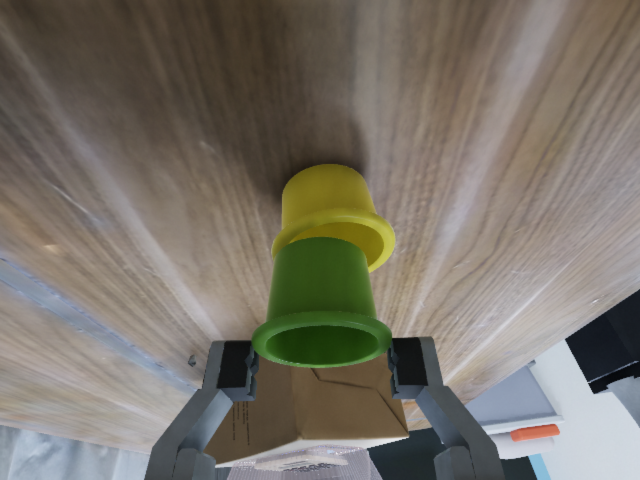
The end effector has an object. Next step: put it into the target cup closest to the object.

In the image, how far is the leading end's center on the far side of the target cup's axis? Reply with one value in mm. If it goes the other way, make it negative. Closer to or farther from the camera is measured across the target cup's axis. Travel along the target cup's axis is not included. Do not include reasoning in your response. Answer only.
-3.5
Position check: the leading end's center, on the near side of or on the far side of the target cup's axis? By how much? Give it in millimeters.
3.5 mm to the near side
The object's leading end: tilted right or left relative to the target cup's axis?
Right
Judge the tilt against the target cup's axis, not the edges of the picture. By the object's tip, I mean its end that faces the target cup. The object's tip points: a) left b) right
b
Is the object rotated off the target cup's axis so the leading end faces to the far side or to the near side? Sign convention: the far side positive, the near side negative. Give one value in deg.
+1
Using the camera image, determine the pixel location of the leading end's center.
[320, 263]
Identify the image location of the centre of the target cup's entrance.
[334, 254]
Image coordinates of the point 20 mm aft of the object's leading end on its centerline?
[321, 306]
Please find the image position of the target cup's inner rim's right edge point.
[384, 247]
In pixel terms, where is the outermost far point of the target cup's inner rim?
[337, 279]
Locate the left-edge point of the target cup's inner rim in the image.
[284, 261]
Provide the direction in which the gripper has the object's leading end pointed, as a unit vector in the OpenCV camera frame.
[-0.02, -0.81, 0.59]
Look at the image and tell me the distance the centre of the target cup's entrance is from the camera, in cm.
15.6 cm
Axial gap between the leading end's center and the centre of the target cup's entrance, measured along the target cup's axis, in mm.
5.6 mm
